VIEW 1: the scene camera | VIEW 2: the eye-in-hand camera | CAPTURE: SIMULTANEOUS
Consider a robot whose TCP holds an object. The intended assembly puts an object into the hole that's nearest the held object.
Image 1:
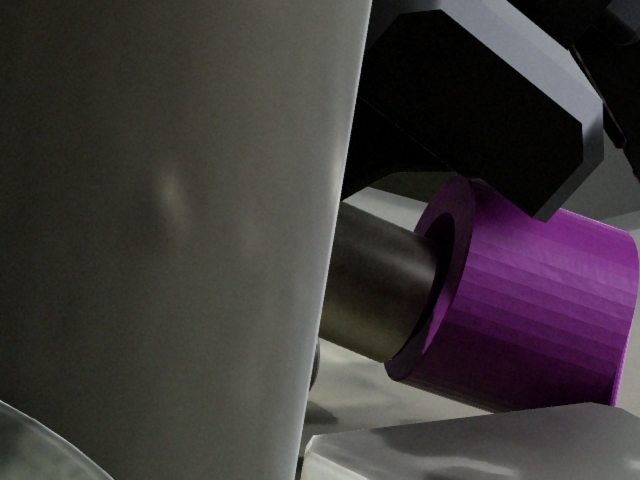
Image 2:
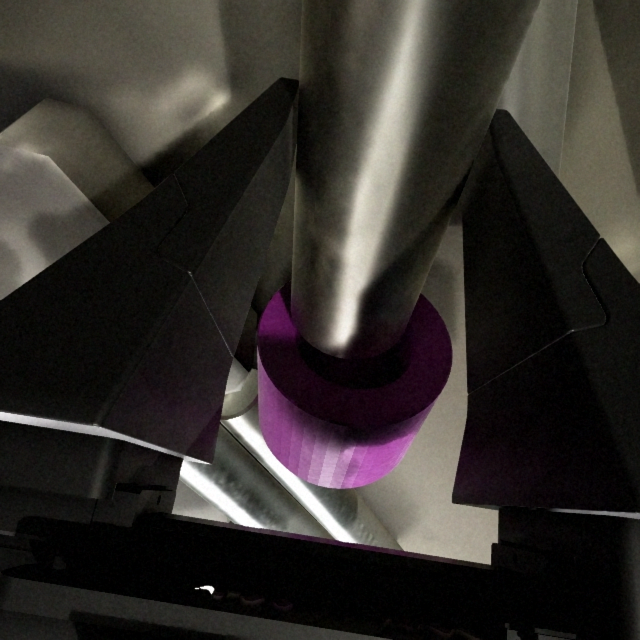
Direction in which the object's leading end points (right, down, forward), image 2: [-0.07, 0.54, 0.84]
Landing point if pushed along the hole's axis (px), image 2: [348, 314]

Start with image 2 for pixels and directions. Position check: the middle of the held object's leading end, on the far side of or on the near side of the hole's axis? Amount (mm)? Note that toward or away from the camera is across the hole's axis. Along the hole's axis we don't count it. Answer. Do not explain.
6.9 mm to the far side
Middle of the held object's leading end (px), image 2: [349, 309]
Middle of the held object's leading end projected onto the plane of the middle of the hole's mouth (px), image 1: [416, 305]
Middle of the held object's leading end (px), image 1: [408, 302]
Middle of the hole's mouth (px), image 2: [355, 335]
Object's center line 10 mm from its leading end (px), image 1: [373, 287]
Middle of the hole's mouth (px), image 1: [426, 276]
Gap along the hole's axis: 2.2 mm
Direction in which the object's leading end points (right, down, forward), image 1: [0.89, 0.38, 0.26]
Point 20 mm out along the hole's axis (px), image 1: [353, 251]

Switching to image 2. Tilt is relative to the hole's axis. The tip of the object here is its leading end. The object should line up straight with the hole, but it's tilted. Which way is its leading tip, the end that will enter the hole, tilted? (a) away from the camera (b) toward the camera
a

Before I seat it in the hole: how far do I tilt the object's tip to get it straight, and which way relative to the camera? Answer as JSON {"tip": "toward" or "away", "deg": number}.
{"tip": "toward", "deg": 4.6}
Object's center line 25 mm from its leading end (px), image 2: [361, 252]
